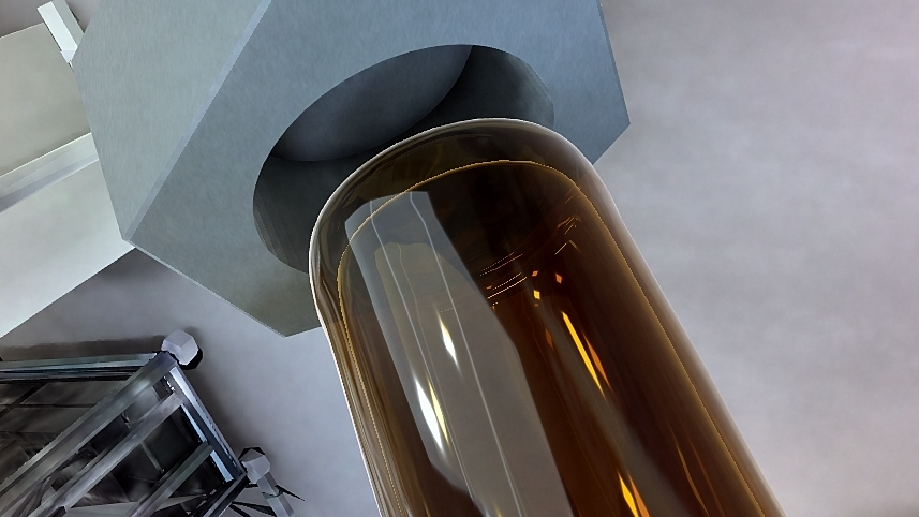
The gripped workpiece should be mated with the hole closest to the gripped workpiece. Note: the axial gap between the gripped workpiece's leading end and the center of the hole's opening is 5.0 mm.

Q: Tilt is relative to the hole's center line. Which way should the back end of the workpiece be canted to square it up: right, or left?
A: It should be canted right.
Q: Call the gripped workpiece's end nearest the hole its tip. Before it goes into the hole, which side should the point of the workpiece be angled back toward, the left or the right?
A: It should be angled back toward the left.
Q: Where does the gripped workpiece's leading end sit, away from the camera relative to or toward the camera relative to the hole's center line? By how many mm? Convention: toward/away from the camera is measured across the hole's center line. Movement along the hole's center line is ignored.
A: 7.2 mm away
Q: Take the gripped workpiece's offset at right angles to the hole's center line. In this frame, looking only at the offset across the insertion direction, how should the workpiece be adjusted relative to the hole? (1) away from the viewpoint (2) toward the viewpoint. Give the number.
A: 2
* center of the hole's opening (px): [413, 175]
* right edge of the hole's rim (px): [552, 98]
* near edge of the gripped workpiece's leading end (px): [404, 131]
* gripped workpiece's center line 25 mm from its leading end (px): [496, 325]
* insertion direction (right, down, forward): [-0.45, -0.75, 0.49]
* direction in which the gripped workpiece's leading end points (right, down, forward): [-0.36, -0.79, 0.50]
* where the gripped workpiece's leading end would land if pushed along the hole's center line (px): [436, 190]
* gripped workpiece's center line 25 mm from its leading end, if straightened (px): [509, 319]
